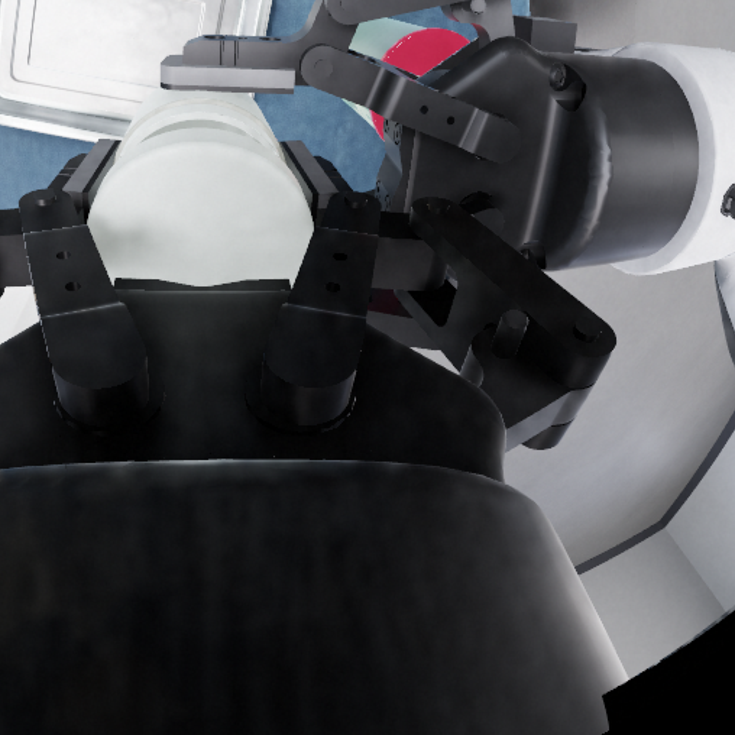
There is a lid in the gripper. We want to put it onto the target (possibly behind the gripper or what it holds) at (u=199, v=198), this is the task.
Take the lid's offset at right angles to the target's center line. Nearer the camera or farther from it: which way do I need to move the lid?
Nearer the camera.
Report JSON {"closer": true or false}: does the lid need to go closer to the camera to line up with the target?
{"closer": true}
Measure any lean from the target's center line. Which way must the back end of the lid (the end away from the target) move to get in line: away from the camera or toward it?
Toward it
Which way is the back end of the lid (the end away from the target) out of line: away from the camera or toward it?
Away from the camera
